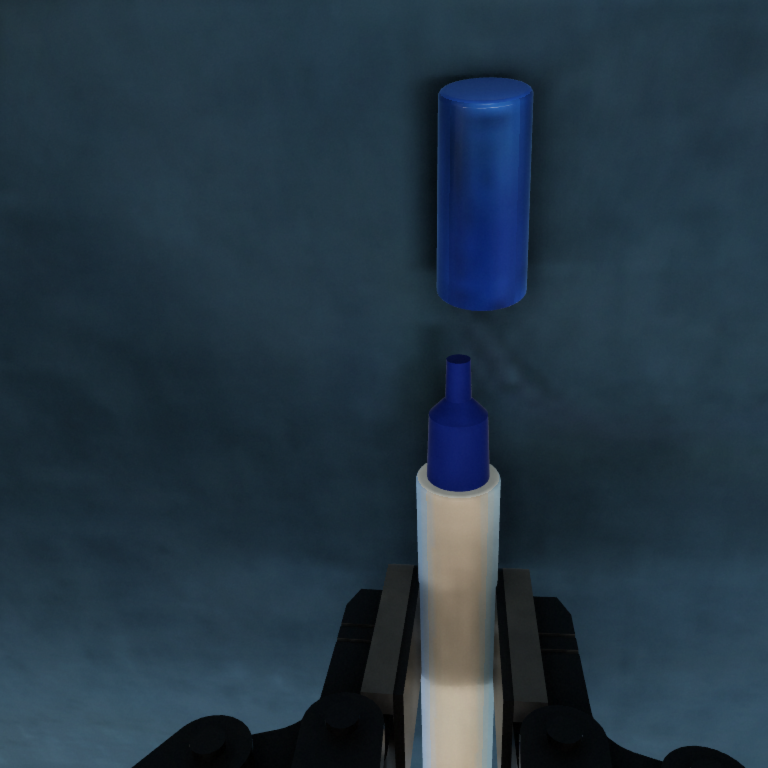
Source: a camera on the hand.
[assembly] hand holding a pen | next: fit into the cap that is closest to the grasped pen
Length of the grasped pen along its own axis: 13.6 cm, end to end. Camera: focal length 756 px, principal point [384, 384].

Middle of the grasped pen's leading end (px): [458, 358]
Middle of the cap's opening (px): [481, 288]
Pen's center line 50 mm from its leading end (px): [457, 601]
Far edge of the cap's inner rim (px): [481, 269]
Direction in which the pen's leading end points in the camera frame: [-0.04, -0.91, -0.41]
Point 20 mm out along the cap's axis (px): [479, 390]
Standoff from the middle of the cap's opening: 10.8 mm
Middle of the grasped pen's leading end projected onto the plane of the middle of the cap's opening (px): [458, 301]
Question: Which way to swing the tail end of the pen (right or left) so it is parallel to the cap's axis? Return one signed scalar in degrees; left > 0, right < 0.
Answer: 0
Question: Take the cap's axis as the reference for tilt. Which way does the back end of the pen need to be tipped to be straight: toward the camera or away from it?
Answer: The back end needs to be tipped away from the camera.
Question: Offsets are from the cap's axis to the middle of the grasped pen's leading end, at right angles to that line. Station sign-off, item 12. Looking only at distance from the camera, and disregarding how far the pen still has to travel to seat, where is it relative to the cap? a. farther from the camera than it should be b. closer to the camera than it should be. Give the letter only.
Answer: b
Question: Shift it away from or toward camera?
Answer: Away
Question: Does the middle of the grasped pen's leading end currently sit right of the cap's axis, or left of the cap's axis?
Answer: Left
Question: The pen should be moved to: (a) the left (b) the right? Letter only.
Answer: b
